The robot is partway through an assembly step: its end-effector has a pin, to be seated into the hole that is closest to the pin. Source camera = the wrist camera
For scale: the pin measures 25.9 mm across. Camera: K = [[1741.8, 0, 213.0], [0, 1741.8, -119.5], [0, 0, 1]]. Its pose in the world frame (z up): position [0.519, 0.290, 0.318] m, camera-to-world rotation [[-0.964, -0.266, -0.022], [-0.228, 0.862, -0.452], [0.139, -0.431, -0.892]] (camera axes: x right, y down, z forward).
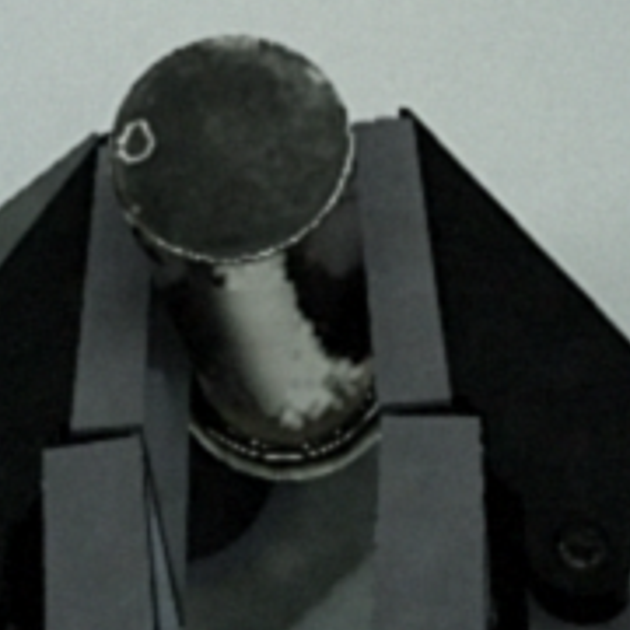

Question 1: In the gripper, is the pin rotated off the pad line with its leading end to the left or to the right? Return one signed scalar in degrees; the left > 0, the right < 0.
0

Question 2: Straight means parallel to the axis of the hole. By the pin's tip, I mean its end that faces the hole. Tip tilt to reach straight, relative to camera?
4° toward the camera.

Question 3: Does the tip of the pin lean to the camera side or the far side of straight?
It leans to the far side, by 4°.

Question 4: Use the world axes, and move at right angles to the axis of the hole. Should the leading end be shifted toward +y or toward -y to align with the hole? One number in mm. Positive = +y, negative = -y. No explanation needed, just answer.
+3.9

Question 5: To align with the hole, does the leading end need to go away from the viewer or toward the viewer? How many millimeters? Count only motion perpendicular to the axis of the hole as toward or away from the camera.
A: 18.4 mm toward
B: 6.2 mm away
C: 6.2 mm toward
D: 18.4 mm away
B

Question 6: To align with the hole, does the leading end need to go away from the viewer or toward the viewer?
Away

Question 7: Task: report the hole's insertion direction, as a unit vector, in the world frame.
[-0.28, 0.09, -0.95]

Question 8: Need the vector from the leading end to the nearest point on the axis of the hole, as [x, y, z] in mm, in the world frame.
[16.7, 3.9, -4.6]
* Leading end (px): (288, 363)
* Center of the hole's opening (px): (173, 454)
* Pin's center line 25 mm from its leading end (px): (270, 295)
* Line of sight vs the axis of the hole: 19°
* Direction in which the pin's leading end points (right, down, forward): [0.11, 0.51, 0.85]
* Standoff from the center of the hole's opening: 33.4 mm
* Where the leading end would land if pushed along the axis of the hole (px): (310, 453)
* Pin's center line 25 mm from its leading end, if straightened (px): (267, 277)
